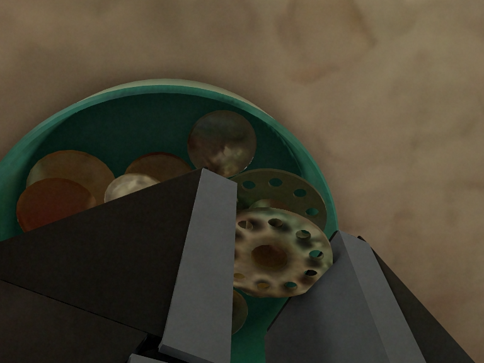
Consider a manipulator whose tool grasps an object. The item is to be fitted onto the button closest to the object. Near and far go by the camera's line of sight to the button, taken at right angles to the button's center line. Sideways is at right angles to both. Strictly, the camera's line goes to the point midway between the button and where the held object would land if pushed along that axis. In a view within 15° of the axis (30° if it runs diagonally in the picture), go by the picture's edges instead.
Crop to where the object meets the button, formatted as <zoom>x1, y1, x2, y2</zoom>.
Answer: <zoom>130, 70, 410, 350</zoom>
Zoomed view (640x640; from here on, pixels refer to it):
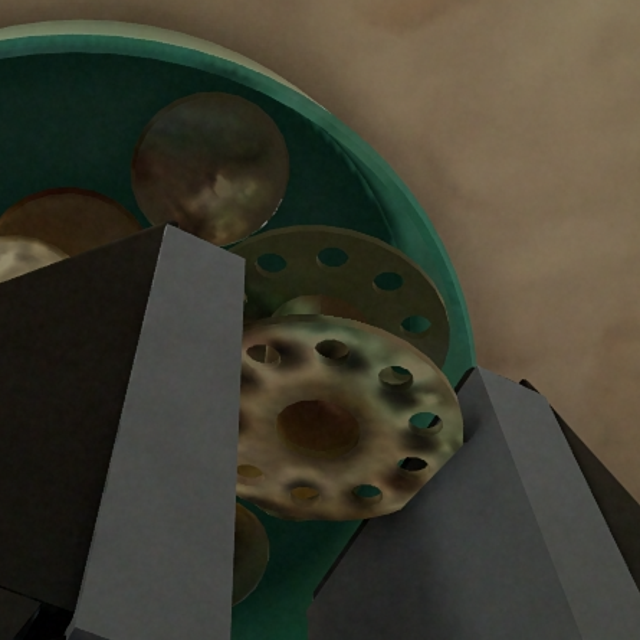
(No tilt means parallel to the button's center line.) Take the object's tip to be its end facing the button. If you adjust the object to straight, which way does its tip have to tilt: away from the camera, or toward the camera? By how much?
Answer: Away from the camera, 9 degrees
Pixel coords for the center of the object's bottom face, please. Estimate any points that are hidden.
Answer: (320, 328)
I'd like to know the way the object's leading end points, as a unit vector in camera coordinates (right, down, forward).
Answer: [0.11, -0.60, 0.79]
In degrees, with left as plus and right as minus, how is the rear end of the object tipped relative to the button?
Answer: +21°
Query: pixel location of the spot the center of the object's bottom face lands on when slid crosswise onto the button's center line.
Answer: (263, 285)
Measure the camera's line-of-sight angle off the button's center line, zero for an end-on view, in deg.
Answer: 16 degrees
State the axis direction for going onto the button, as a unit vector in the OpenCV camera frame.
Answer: [-0.16, -0.34, 0.93]
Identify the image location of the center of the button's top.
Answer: (212, 174)
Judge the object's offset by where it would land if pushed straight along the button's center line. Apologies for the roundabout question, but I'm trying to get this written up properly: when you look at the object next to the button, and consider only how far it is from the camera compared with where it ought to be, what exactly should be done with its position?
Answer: Move it closer to the camera
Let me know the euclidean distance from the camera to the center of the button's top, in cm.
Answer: 10.7 cm
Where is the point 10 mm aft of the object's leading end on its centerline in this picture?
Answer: (312, 419)
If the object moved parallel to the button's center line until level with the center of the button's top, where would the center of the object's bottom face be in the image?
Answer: (253, 207)
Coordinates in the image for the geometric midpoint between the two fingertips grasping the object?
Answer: (278, 457)
